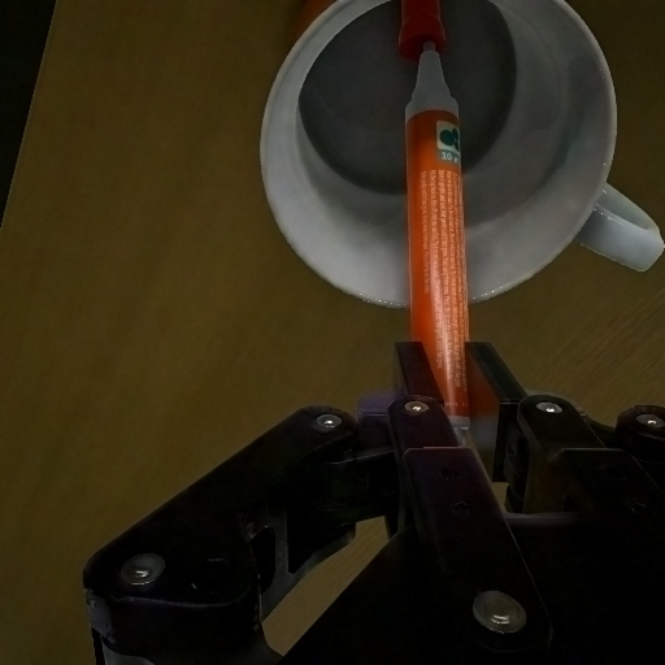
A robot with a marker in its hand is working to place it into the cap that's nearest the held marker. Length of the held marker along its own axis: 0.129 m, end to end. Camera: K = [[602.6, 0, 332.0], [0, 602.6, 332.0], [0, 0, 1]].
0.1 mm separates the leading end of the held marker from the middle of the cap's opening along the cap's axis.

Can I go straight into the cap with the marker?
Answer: No. Shift the marker 2 mm left. Then push it straight in.
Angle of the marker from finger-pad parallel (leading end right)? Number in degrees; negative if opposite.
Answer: 1
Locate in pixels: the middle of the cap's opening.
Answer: x=422, y=47
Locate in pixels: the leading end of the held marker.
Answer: x=428, y=43
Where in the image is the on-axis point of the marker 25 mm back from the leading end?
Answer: x=431, y=110
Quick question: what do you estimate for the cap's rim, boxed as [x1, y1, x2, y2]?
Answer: [402, 33, 441, 60]
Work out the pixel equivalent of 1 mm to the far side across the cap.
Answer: 2.1
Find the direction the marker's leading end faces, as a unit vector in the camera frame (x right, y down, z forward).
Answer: [0.01, -0.97, 0.25]
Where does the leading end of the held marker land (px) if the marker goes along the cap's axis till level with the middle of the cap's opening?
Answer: x=428, y=43
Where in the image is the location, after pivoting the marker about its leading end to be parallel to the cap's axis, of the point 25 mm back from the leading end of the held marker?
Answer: x=431, y=110
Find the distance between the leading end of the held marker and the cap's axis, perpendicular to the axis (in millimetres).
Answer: 3
